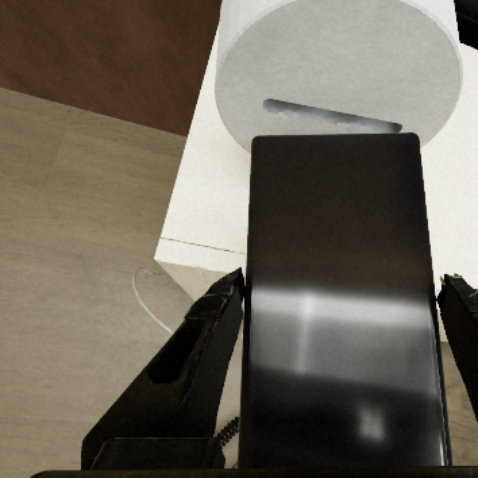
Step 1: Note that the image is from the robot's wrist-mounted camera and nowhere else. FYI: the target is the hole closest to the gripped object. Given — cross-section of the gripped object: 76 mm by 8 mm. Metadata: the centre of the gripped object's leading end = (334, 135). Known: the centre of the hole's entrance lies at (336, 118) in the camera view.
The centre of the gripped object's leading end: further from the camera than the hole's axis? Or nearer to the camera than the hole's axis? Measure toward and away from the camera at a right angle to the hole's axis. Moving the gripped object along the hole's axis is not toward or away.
Nearer
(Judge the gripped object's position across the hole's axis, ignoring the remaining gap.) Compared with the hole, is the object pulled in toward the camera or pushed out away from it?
Pulled in
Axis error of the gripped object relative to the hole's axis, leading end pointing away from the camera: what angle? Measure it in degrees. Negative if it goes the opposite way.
0
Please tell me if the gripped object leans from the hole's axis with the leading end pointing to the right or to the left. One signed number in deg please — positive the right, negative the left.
0
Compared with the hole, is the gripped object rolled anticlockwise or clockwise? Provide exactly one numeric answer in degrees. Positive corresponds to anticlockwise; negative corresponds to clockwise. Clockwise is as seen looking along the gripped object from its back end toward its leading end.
16
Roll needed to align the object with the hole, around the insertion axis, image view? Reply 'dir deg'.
cw 16
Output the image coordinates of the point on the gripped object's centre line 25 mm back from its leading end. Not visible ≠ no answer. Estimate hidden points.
(336, 185)
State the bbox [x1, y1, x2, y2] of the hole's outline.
[261, 97, 405, 135]
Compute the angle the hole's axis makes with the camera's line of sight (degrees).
51
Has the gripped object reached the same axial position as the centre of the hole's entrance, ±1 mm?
No
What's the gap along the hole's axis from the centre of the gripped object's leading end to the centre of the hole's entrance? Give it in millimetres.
24.0 mm
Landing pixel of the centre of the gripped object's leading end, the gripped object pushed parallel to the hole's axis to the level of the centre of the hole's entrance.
(333, 91)
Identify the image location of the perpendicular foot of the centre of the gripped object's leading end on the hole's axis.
(337, 158)
